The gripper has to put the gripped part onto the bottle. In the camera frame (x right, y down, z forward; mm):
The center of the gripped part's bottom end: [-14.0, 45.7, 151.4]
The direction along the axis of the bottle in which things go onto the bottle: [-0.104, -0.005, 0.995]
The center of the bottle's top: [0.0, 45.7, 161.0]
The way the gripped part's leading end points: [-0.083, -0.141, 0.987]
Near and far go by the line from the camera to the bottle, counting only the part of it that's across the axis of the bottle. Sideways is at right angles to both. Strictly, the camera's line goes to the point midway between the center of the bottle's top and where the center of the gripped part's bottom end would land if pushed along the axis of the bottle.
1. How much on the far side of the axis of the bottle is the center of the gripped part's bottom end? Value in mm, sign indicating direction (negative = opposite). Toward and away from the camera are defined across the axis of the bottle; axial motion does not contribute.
-3
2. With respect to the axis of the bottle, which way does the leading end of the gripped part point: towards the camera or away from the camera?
Towards
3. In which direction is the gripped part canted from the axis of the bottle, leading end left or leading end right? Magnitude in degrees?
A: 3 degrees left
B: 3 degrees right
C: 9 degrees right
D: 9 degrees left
B
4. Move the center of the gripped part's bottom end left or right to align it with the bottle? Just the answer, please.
Right
